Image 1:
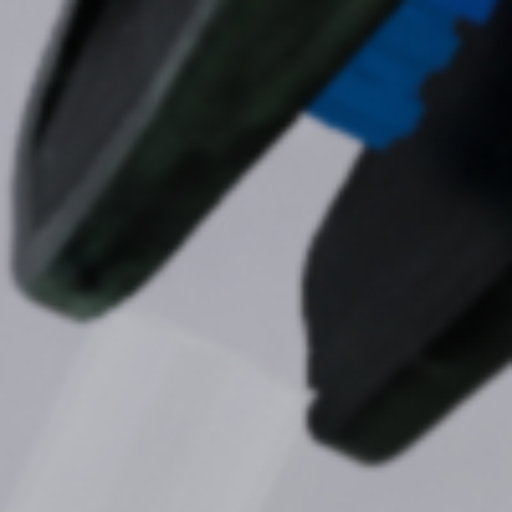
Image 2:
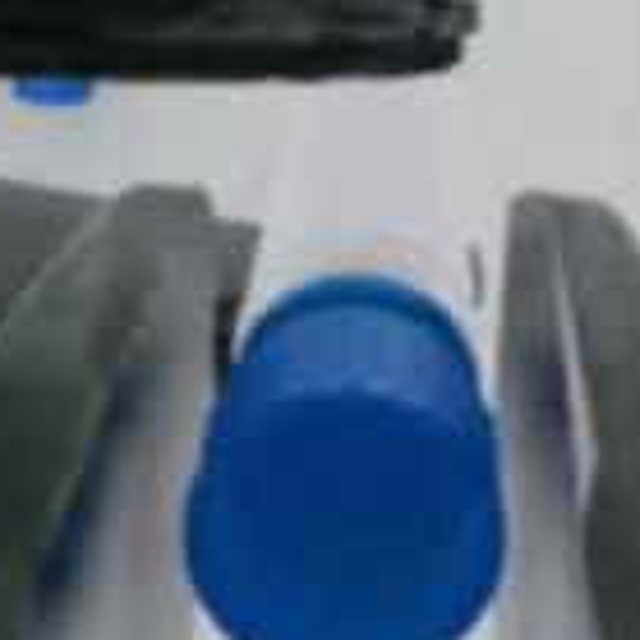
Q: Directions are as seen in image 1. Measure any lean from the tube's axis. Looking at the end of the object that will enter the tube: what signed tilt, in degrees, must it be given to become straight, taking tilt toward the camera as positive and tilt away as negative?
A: 7°
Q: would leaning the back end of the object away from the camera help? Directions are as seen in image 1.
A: yes
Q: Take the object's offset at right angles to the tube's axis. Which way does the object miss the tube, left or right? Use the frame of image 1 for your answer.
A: left
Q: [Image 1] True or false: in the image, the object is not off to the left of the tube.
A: False
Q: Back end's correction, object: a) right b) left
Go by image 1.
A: b
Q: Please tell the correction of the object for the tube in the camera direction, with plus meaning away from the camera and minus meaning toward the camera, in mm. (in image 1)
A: -2.5 mm
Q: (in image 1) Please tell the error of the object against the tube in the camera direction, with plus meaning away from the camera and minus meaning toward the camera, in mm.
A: +2.5 mm
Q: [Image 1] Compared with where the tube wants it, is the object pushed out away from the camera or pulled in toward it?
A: Pushed out
